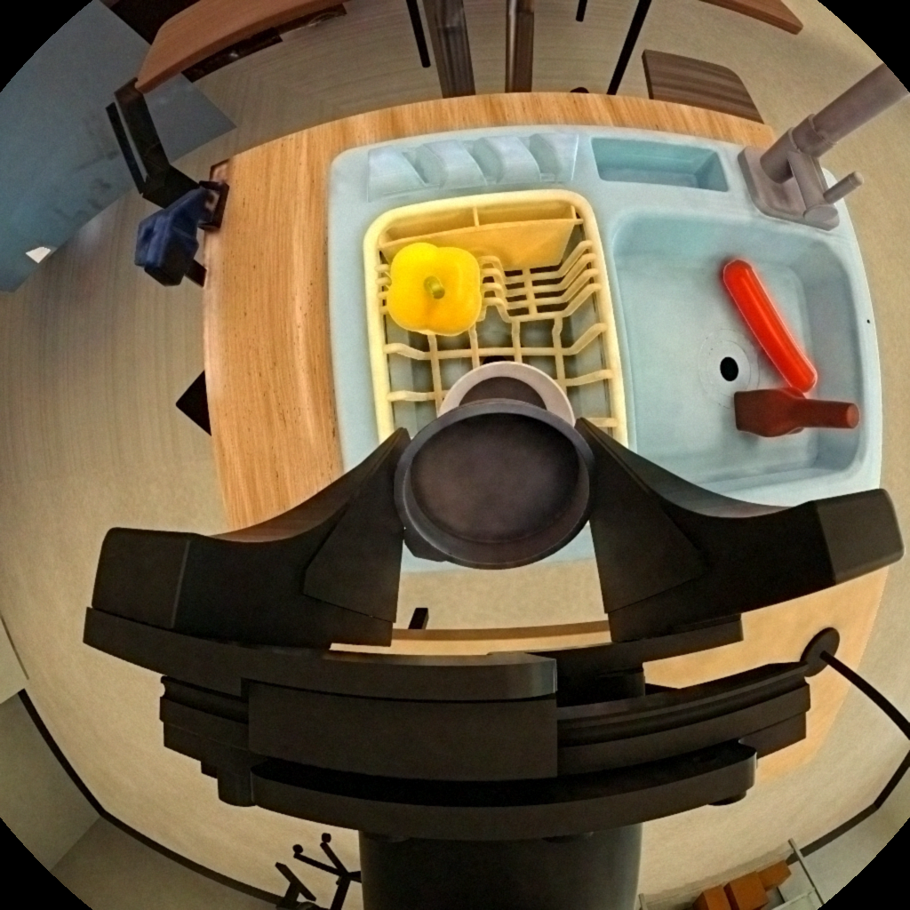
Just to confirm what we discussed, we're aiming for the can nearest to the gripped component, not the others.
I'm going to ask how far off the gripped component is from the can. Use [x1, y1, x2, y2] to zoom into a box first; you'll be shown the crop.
[340, 250, 690, 600]
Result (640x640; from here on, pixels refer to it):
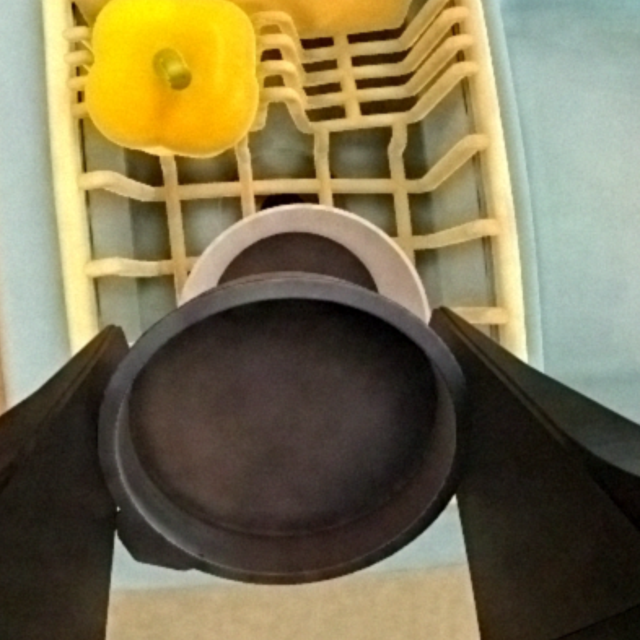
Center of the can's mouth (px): [304, 332]
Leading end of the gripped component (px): [284, 417]
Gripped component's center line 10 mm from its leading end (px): [286, 449]
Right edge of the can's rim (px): [427, 333]
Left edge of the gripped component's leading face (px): [126, 418]
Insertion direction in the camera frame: [0.09, -0.12, 0.99]
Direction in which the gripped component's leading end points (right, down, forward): [0.04, -0.51, 0.86]
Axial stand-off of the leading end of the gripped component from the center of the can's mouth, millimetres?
Hard to tell when looking along the axis: roughly 34 to 52 mm. A side view would settle it.
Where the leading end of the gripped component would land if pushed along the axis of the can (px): [282, 387]
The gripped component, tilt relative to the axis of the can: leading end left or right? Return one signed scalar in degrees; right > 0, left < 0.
-2.4
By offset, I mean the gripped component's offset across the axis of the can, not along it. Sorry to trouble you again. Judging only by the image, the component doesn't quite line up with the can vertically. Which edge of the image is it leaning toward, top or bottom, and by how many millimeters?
Bottom, 13.4 mm
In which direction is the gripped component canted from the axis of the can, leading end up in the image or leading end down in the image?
Up
